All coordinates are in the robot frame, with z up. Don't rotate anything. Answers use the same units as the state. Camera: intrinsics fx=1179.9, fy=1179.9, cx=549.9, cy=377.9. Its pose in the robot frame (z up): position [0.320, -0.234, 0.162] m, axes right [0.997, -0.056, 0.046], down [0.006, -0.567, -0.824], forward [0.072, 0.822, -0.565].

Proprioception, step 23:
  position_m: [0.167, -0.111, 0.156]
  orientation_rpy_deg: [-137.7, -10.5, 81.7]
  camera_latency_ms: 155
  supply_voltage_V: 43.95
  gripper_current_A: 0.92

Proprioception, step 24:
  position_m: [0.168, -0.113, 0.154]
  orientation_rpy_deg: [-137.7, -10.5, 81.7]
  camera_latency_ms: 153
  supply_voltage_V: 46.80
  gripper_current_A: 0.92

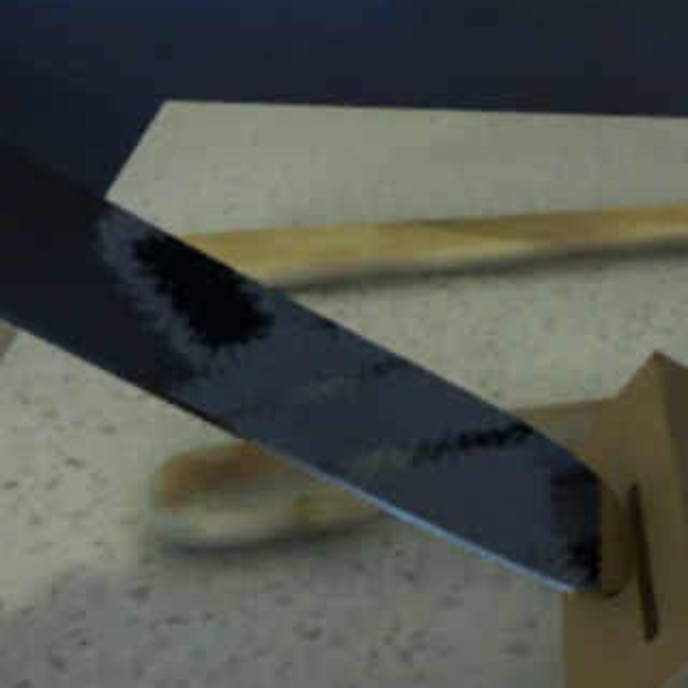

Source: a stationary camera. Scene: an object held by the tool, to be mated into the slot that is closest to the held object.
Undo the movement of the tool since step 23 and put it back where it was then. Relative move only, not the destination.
[-0.001, 0.002, 0.002]
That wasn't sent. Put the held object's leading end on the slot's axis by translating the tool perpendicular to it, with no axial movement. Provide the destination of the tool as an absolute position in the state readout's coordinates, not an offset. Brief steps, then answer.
Now at [0.168, -0.113, 0.154]
Move by [0.000, -0.002, 0.000]
x: 0.168 + 0.000 = 0.168
y: -0.113 - 0.002 = -0.115
z: 0.154 + 0.000 = 0.154
Final answer: [0.168, -0.115, 0.154]
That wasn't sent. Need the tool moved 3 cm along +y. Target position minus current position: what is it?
[0.000, 0.030, 0.000]
